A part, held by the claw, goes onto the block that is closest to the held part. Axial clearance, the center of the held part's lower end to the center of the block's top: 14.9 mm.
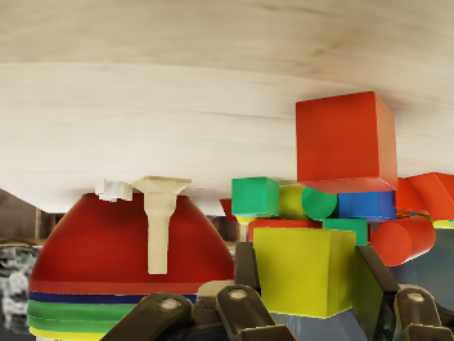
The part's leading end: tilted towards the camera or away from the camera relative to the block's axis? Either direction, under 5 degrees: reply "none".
none
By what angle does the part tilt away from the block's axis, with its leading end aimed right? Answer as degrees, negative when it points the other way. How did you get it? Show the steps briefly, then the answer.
Leading end at (307, 229)
20 mm back along its center line: (305, 284)
If it were straight, that would be at (306, 284)
The difference has a component of 1.7 px left
At about 2.73 px/mm, that's 1.7 / 2.73 = 0.6 mm
Its back end leans asin(0.6 / 20) = 2° that way, so its leading end points right
Answer: 2
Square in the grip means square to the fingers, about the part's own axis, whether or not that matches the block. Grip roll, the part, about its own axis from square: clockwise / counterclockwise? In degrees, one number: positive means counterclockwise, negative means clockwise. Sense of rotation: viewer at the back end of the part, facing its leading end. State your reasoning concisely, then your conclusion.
Across its leading end, its midline runs from (272, 228) to (344, 230)
Square in the fingers, that would run from (268, 227) to (345, 230)
So it's rolled about 34° counterclockwise
Answer: 34
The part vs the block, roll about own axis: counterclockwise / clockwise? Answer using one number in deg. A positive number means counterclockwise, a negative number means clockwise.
-1
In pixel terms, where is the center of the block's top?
(350, 187)
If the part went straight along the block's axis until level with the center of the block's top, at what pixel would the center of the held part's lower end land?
(307, 188)
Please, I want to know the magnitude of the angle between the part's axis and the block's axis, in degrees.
3
